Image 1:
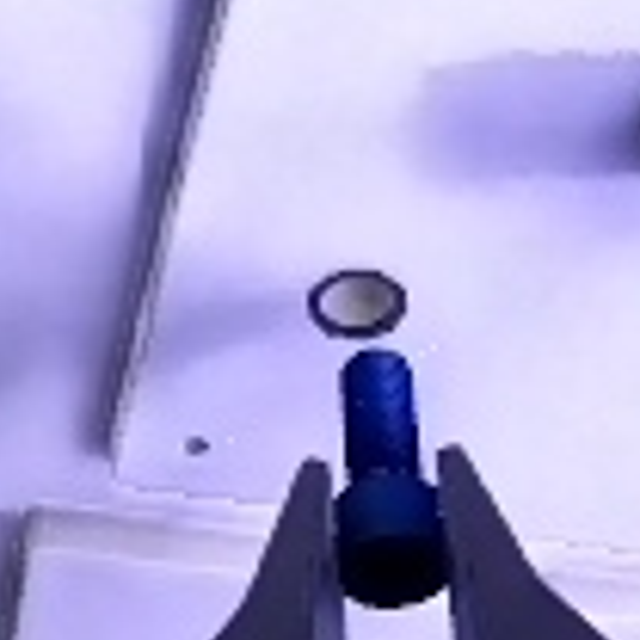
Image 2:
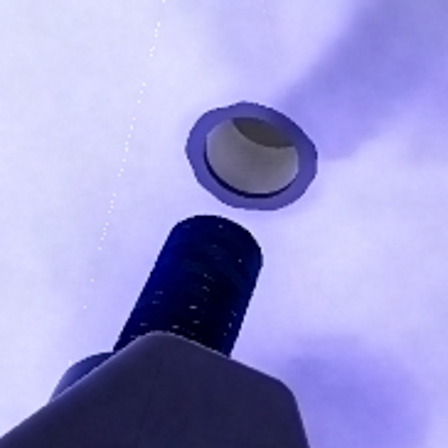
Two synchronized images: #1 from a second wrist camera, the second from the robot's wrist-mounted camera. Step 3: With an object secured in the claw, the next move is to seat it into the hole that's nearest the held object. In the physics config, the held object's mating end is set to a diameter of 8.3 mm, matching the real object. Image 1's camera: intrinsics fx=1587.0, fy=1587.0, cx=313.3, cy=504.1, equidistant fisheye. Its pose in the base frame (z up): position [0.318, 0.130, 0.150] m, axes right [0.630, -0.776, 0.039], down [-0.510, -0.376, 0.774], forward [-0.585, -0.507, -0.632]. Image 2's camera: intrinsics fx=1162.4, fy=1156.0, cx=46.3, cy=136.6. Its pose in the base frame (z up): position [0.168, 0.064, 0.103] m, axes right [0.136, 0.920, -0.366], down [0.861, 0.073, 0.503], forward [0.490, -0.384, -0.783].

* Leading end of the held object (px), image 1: (375, 372)
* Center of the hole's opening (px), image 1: (358, 305)
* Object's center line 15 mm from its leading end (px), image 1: (386, 473)
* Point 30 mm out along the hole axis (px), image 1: (374, 502)
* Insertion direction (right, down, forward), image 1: [-0.04, -0.77, 0.63]
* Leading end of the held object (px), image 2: (214, 251)
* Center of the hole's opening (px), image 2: (250, 158)
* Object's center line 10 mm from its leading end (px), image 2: (182, 327)
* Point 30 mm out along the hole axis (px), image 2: (153, 376)
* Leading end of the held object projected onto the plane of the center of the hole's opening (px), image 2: (248, 174)
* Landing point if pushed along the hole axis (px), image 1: (368, 297)
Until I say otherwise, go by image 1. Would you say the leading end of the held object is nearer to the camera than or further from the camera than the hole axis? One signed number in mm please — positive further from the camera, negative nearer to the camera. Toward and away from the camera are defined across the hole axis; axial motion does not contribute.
-1.1
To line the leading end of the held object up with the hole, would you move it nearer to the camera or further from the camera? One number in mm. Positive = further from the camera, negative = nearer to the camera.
+1.1
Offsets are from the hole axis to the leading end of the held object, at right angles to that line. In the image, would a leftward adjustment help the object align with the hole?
Yes
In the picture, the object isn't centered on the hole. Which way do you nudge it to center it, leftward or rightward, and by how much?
Leftward, 1.3 mm
